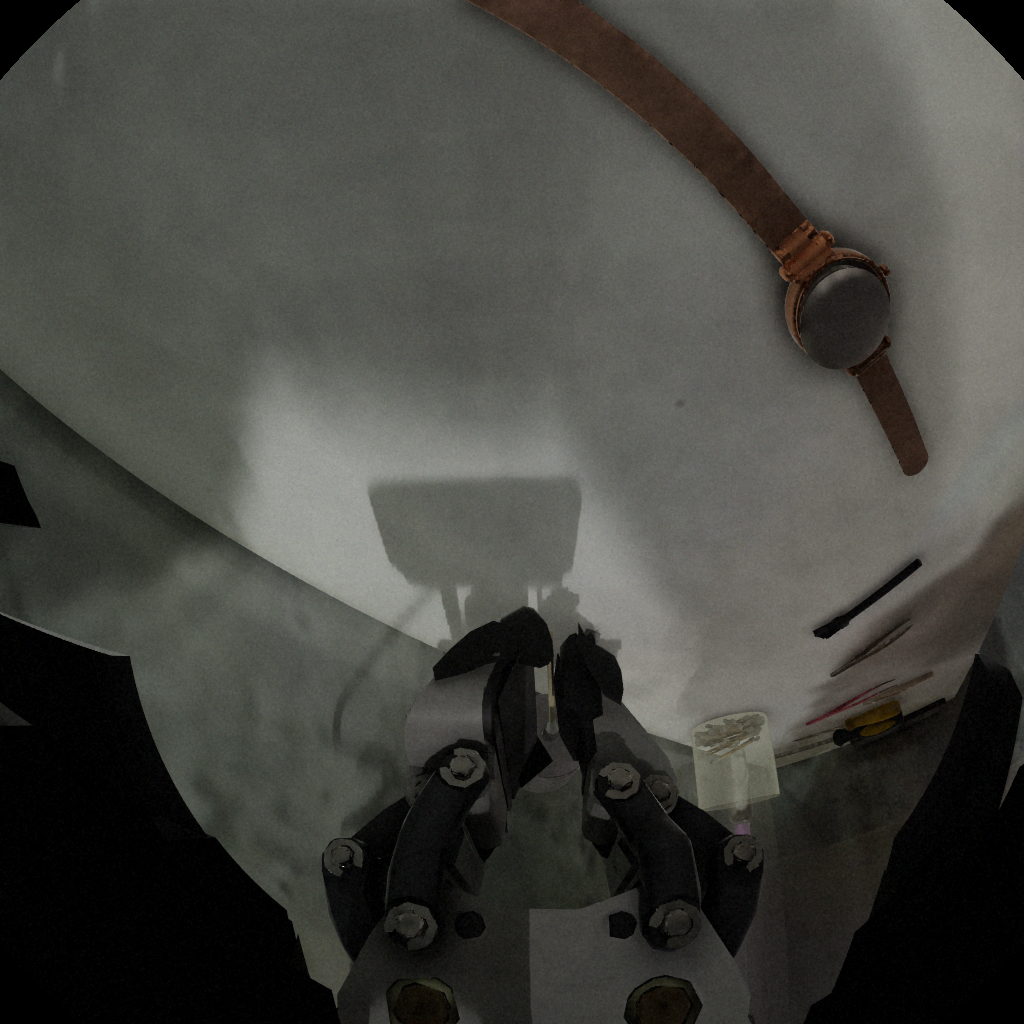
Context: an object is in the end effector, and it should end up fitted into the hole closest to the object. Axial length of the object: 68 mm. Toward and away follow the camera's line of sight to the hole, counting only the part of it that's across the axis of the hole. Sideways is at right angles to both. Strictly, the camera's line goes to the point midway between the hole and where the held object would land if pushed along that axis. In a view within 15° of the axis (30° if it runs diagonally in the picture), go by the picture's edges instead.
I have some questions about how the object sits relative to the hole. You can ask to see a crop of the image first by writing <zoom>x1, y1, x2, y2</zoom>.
<zoom>500, 690, 600, 790</zoom>
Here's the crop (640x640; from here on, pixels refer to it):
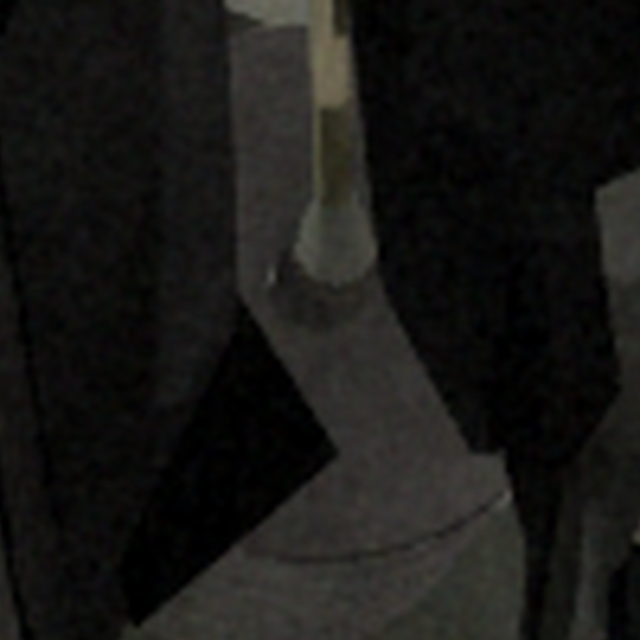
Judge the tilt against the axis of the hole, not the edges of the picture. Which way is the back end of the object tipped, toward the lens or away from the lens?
Away from the lens
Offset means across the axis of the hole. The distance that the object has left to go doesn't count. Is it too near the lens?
Yes
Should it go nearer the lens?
No
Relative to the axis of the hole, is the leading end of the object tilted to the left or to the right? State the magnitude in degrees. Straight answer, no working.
9 degrees right
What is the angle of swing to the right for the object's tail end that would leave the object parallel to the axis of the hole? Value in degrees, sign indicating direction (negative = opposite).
9
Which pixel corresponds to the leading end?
[337, 282]
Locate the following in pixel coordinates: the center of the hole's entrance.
[317, 284]
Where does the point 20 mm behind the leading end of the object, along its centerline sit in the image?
[333, 140]
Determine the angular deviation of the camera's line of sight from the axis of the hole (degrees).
16
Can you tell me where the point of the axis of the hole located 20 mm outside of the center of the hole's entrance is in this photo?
[347, 204]
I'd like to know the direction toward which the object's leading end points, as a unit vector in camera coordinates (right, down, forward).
[0.08, 0.79, 0.61]
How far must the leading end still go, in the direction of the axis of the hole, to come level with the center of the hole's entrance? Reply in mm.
18.8 mm
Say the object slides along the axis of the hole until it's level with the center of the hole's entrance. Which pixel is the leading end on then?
[309, 351]
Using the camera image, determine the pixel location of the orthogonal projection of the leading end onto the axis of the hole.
[345, 209]
